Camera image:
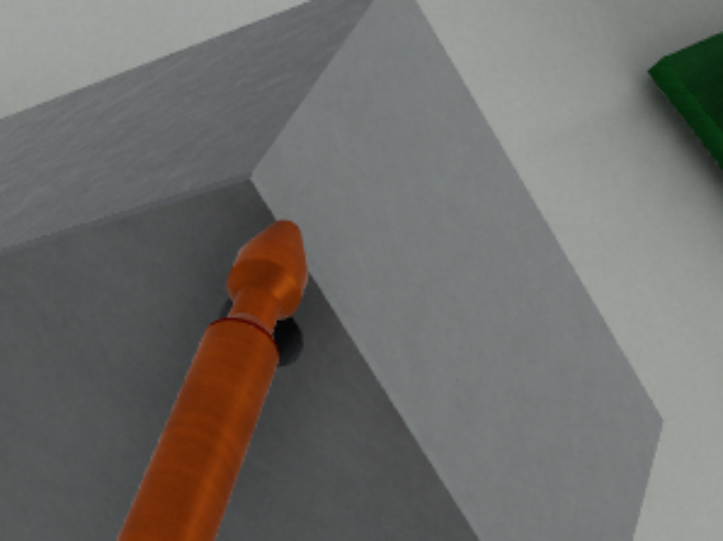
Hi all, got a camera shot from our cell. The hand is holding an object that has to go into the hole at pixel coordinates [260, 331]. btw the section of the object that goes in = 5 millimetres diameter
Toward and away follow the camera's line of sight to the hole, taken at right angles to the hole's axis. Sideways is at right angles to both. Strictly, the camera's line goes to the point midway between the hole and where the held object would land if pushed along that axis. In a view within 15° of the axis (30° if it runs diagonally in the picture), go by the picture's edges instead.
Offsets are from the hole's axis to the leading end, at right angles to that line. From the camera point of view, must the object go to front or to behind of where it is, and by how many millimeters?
To behind, 12 mm
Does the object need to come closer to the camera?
No.
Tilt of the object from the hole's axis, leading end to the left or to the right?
Left
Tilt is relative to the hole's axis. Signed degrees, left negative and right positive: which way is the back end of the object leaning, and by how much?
+8°
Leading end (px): x=287, y=229
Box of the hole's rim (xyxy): [219, 293, 302, 367]
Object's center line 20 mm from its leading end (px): x=200, y=452
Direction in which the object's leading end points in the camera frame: [0.25, -0.47, 0.85]
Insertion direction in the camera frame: [0.39, -0.43, 0.81]
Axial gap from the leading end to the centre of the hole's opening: 0.002 m
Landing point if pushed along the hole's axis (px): x=296, y=215
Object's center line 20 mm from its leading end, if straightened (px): x=154, y=437
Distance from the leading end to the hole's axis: 0.012 m
